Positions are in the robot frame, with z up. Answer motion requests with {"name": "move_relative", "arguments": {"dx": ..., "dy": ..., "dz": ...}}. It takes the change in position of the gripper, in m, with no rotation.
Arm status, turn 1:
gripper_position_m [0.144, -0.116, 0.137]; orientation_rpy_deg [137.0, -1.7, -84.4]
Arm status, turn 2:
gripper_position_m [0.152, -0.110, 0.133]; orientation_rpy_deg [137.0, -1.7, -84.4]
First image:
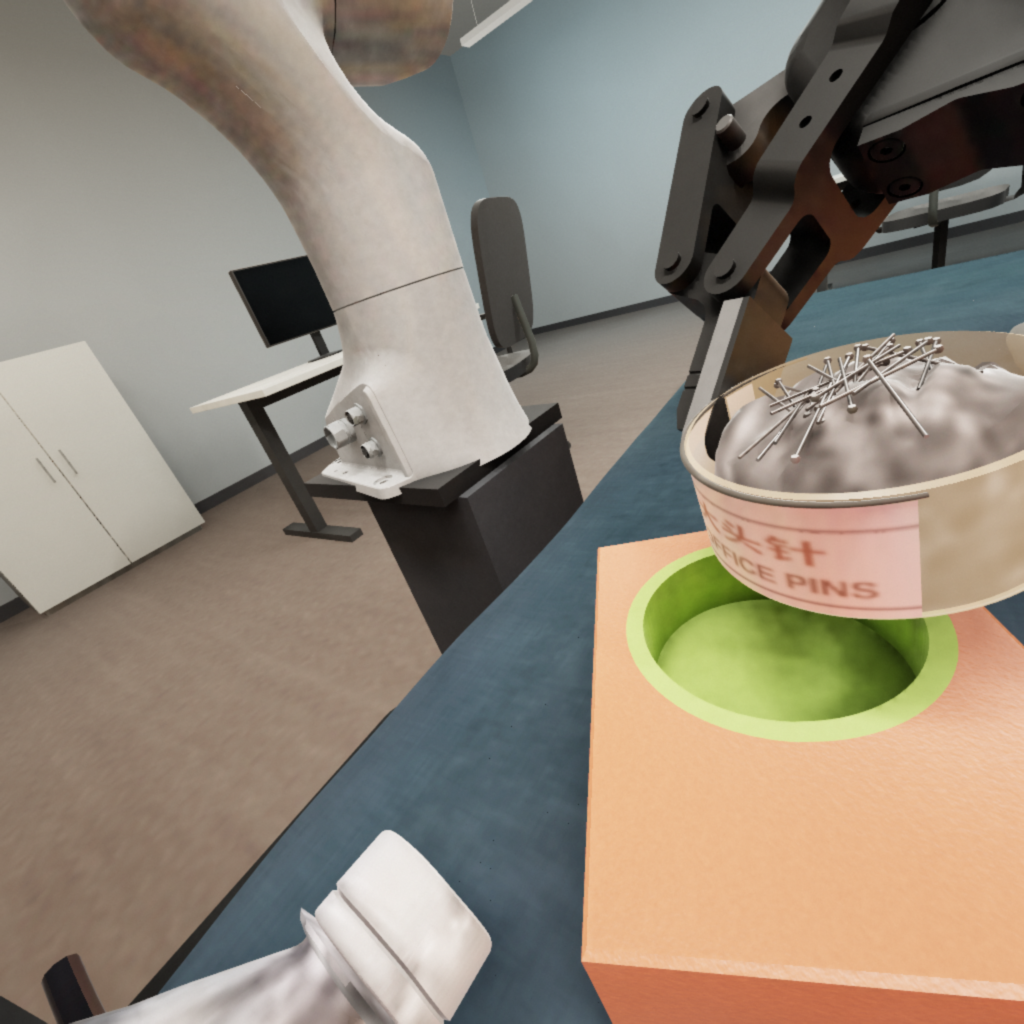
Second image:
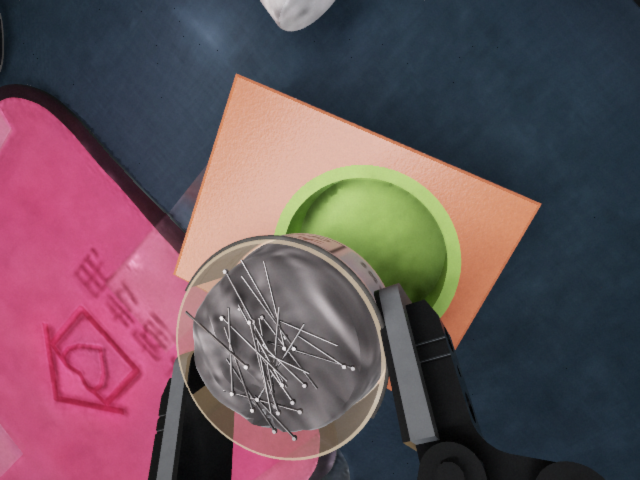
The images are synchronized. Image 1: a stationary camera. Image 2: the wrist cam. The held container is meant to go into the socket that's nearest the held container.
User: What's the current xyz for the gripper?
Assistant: [0.152, -0.110, 0.133]
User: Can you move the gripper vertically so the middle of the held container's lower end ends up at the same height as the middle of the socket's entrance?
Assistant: {"name": "move_relative", "arguments": {"dx": 0.000, "dy": 0.000, "dz": -0.030}}
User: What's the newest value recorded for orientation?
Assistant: [137.0, -1.7, -84.4]
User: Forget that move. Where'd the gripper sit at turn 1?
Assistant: [0.144, -0.116, 0.137]
